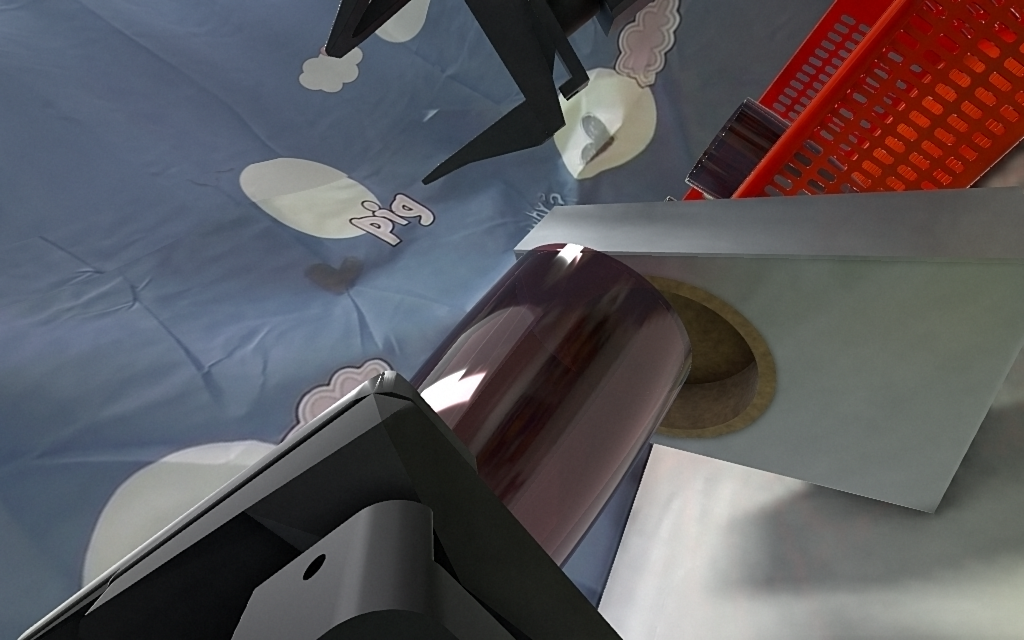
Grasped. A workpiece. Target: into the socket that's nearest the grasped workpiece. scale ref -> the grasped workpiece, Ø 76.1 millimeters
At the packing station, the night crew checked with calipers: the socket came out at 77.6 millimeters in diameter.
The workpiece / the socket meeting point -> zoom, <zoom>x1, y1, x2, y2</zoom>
<zoom>290, 0, 820, 530</zoom>
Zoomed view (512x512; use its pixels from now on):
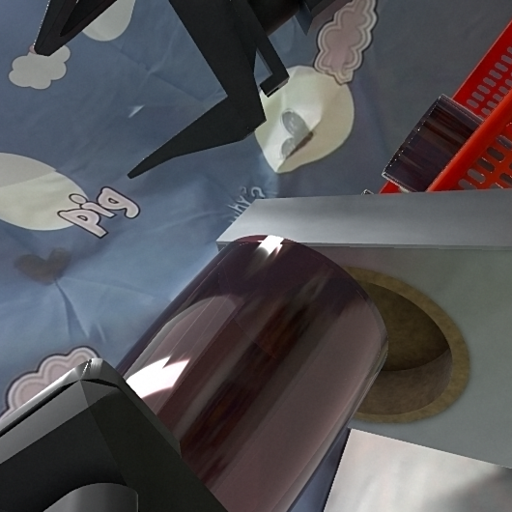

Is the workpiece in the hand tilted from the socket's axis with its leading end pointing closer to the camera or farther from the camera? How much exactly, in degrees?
Closer, 9 degrees

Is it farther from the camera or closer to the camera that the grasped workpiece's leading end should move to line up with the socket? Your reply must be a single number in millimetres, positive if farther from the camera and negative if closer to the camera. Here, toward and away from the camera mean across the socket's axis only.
18.3

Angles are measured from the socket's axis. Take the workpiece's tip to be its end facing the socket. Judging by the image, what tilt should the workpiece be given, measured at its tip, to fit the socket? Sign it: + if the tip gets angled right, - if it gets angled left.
-7°

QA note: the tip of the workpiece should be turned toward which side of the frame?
Left

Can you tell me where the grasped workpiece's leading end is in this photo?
(291, 315)

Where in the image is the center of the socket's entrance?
(350, 352)

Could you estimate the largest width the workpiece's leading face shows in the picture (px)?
198 px

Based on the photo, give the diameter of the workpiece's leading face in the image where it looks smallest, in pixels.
116 px

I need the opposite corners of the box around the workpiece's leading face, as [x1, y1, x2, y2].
[214, 234, 387, 383]

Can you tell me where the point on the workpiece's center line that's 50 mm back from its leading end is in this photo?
(217, 412)

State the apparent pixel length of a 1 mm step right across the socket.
2.4

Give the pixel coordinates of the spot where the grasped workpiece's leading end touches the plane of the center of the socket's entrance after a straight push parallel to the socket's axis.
(302, 296)
